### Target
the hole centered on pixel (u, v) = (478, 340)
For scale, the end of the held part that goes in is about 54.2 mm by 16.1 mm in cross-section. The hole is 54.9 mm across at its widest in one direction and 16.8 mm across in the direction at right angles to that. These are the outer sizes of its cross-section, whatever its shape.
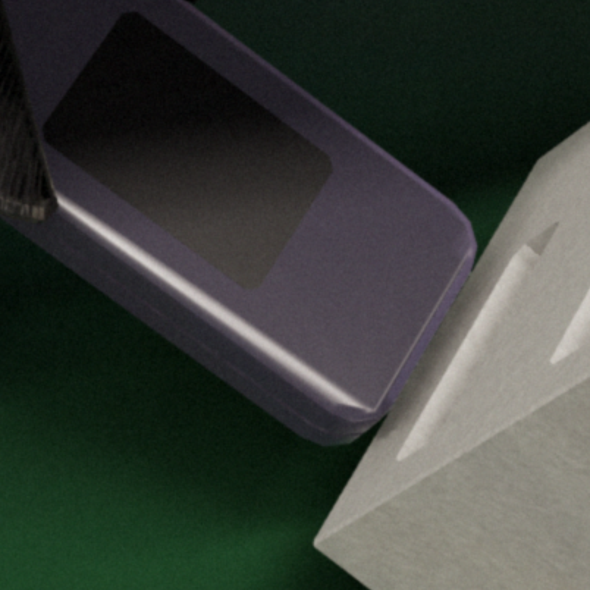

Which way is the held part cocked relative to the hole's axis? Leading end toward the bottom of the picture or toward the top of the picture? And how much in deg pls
up, 2 deg

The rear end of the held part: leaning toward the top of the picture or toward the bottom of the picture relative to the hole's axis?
down

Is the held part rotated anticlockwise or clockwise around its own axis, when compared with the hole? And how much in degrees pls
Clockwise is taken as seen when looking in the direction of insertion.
clockwise, 1 deg

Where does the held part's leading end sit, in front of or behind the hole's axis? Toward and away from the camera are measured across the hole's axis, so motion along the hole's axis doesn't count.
behind

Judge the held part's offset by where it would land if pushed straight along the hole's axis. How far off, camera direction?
18.5 mm too far from the camera.

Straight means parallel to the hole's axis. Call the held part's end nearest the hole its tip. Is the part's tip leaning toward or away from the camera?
It's leaning toward the camera.

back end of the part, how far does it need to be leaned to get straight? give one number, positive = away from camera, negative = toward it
-2°
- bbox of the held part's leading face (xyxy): [357, 257, 481, 444]
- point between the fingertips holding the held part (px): [72, 100]
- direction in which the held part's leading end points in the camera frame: [0.79, 0.59, 0.19]
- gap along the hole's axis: 3.5 mm
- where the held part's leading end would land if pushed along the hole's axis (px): [433, 361]
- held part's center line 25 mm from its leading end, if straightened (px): [315, 267]
